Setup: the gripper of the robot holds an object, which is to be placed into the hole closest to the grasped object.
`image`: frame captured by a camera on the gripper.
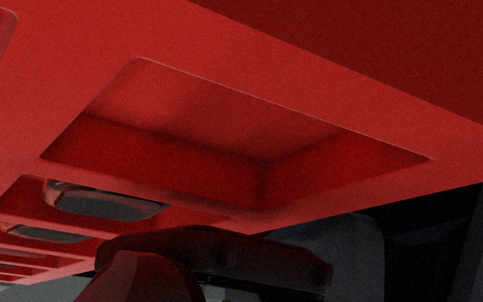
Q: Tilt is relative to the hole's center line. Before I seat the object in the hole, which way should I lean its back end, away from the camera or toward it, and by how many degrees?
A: Toward the camera, by 2 degrees.

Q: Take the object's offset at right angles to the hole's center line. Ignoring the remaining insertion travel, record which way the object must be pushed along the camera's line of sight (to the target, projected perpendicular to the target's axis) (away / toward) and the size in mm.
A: Toward, 22.0 mm

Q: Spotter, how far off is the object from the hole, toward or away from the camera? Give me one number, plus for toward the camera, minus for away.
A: -22.0 mm

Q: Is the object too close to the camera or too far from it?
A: Too far

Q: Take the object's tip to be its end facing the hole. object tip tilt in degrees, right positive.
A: 2
